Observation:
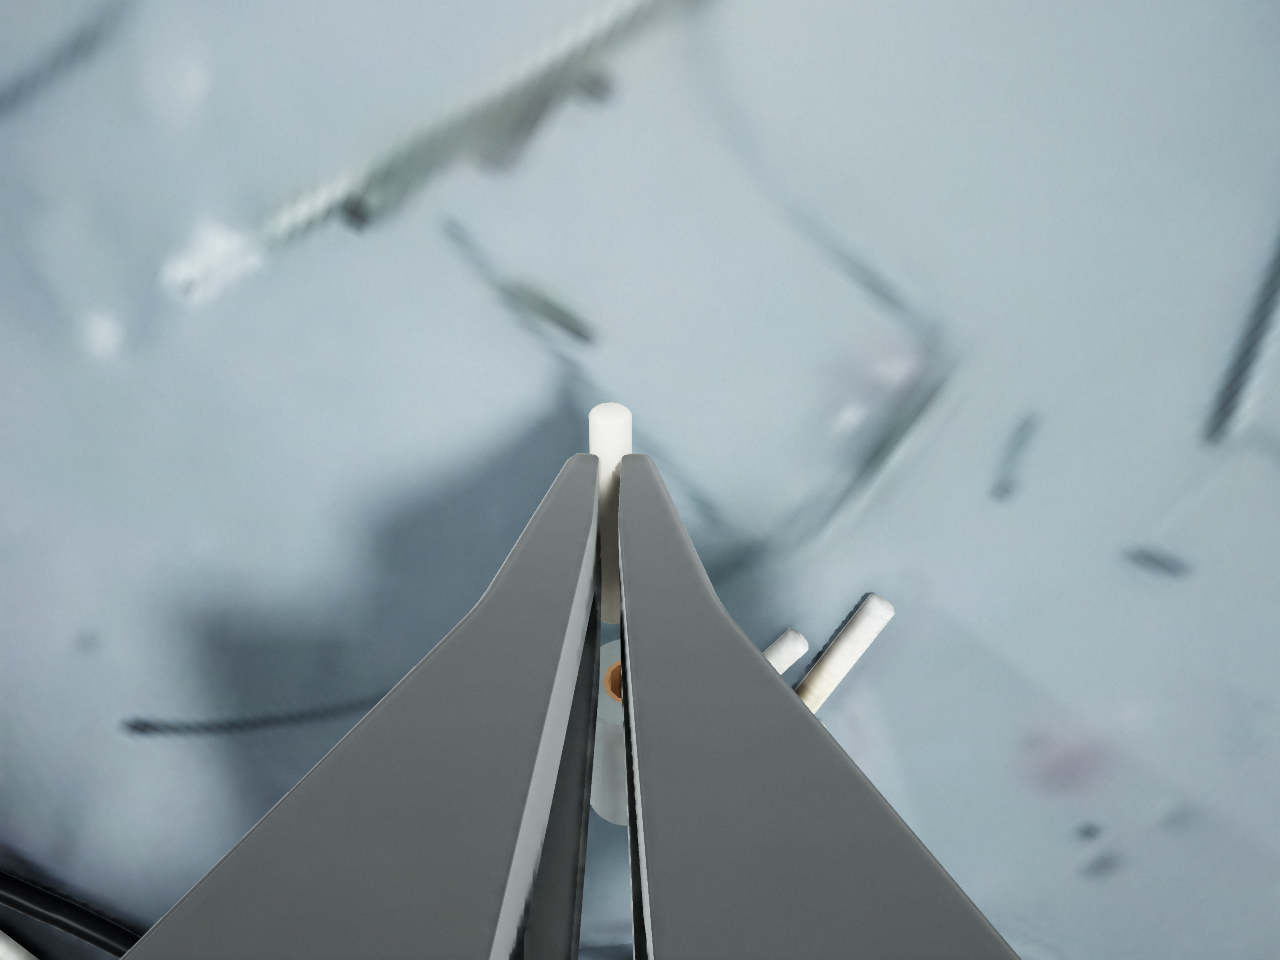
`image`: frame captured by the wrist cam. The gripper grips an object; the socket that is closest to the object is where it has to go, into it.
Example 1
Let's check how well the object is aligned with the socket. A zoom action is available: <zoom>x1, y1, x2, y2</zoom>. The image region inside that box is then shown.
<zoom>440, 400, 890, 850</zoom>
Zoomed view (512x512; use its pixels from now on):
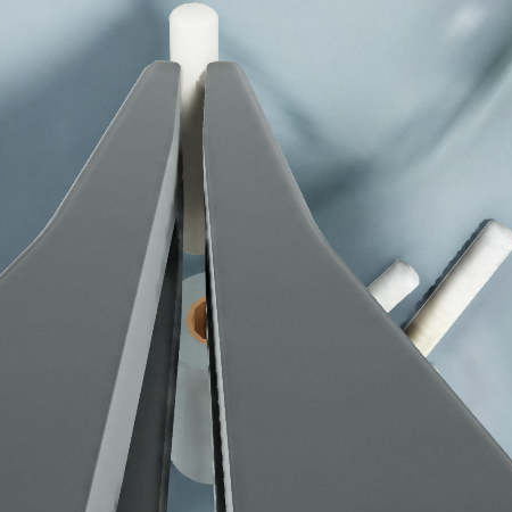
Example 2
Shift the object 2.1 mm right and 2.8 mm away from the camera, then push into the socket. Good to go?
Not yet. Tilt the object's back end 20 degrees towards the camera, pivoting on its leading end. Then make that move, and guide it straight in.
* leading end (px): (197, 243)
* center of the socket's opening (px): (214, 319)
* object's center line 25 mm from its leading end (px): (194, 39)
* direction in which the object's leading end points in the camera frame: [0.00, 0.84, 0.54]
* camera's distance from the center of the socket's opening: 15.0 cm
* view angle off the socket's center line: 27 degrees
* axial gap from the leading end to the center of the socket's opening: 22.7 mm
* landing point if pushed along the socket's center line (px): (197, 340)
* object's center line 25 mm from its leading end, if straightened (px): (196, 100)
